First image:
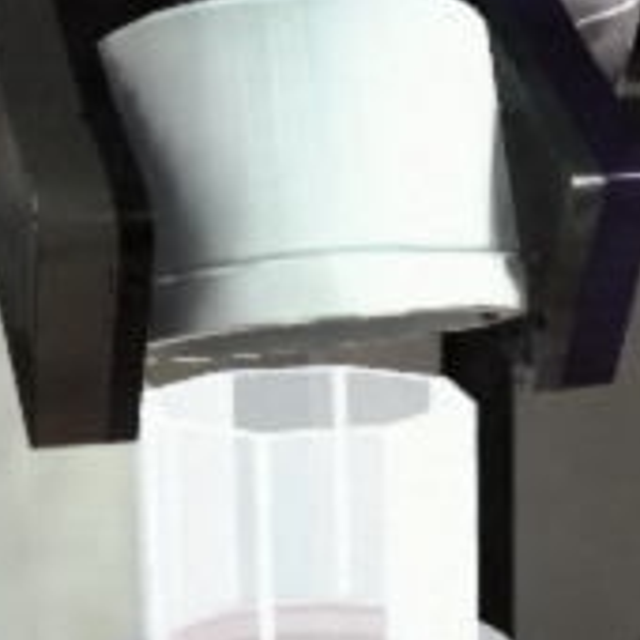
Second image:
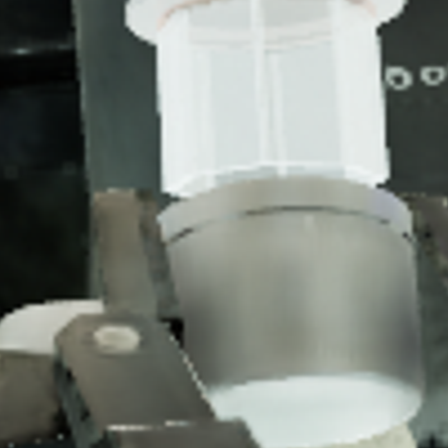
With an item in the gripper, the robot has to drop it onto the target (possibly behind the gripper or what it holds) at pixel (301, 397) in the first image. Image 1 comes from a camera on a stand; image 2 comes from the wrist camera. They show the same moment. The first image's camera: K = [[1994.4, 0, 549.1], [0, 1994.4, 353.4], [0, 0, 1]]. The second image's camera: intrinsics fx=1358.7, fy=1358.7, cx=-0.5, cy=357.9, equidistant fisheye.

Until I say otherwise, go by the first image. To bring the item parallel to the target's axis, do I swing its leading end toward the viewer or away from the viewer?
Away
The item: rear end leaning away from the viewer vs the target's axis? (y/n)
Yes
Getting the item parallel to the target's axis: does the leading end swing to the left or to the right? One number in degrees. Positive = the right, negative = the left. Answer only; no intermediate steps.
-5
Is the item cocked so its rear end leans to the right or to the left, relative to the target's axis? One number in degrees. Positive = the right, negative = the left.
-5
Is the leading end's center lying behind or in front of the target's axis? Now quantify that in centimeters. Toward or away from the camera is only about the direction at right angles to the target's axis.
In front, 0.24 cm
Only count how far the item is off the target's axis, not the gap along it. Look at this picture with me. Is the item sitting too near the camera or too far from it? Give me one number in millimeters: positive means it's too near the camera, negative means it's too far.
+2.4 mm
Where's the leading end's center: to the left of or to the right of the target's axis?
Right
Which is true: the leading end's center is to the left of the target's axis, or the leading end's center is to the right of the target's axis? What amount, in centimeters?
Right, 0.15 cm
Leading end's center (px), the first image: (320, 339)
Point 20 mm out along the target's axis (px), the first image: (296, 134)
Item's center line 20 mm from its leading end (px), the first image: (289, 78)
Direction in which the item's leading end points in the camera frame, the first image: [0.12, 0.99, -0.07]
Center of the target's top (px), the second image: (274, 185)
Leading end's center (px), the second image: (279, 229)
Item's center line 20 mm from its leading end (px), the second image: (291, 388)
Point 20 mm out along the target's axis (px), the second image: (283, 354)
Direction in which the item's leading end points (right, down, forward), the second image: [0.00, -0.94, 0.34]
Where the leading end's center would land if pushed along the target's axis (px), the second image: (276, 190)
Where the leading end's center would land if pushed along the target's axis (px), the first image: (321, 403)
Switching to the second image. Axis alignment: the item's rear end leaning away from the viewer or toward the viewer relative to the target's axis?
Toward
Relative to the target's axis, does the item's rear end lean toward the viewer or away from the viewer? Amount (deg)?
Toward, 16 degrees
